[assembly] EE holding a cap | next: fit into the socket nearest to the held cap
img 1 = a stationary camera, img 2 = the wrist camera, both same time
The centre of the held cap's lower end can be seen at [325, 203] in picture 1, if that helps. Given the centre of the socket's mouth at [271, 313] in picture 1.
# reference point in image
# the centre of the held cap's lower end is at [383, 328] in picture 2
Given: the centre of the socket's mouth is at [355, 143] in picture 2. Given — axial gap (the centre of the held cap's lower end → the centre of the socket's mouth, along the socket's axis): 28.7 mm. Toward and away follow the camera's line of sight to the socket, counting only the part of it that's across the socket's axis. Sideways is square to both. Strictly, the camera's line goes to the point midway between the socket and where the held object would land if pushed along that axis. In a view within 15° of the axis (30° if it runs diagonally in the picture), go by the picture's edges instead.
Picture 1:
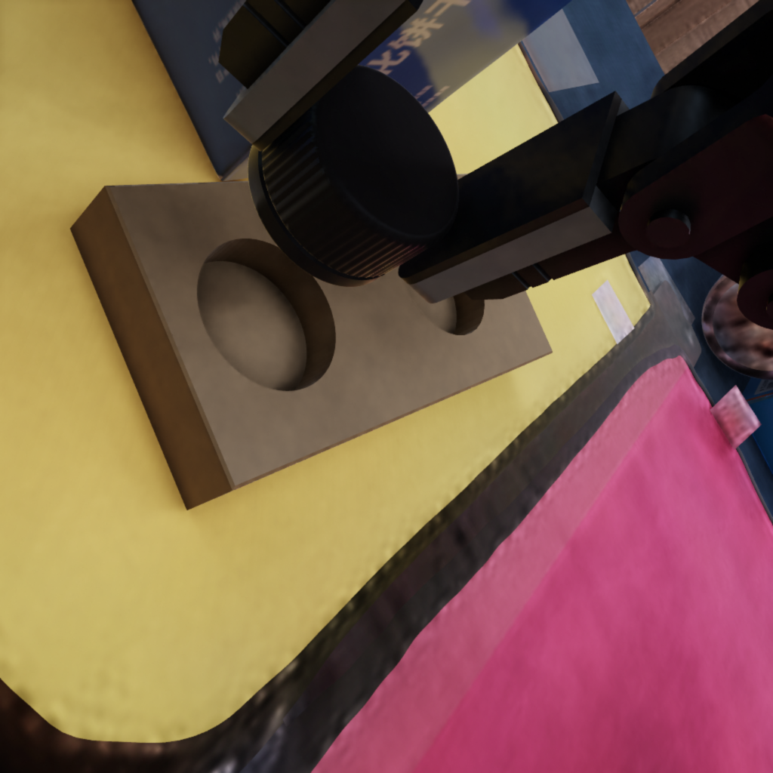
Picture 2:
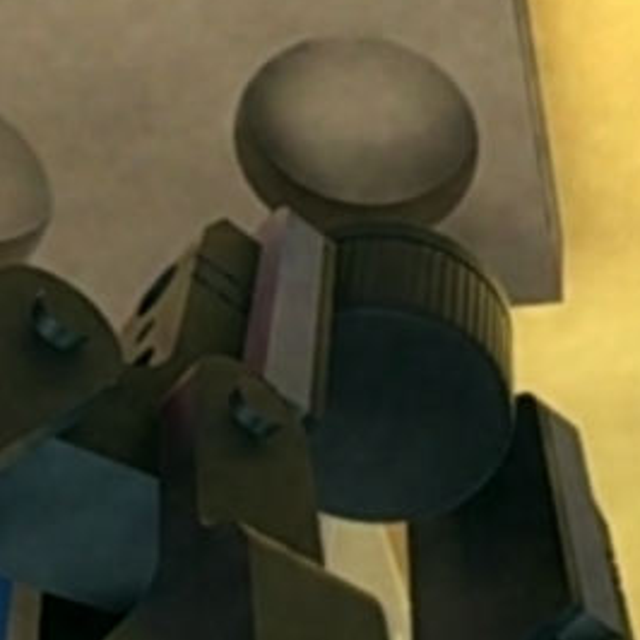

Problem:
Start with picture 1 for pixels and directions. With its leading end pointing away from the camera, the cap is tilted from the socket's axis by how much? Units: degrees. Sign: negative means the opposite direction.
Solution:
3

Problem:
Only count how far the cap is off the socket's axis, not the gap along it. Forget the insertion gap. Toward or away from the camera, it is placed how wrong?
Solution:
Too much toward the camera

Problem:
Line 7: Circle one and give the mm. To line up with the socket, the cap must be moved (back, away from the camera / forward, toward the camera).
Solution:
Back, away from the camera, 2 mm
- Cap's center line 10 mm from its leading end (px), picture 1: [363, 174]
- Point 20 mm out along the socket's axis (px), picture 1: [334, 269]
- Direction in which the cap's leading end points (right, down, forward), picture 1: [-0.65, 0.28, 0.70]
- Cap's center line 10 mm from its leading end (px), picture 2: [378, 381]
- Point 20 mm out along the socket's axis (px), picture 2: [336, 229]
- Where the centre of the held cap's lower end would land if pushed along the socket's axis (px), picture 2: [405, 194]
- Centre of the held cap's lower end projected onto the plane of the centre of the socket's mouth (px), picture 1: [233, 276]

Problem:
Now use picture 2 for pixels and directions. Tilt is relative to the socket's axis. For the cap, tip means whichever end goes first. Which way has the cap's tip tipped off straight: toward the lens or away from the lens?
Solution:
Away from the lens, by 3°.

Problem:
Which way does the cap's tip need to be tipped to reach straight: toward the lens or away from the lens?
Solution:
Toward the lens, by 3°.

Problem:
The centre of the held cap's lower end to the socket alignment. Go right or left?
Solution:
Left

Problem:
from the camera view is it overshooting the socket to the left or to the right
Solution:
to the right
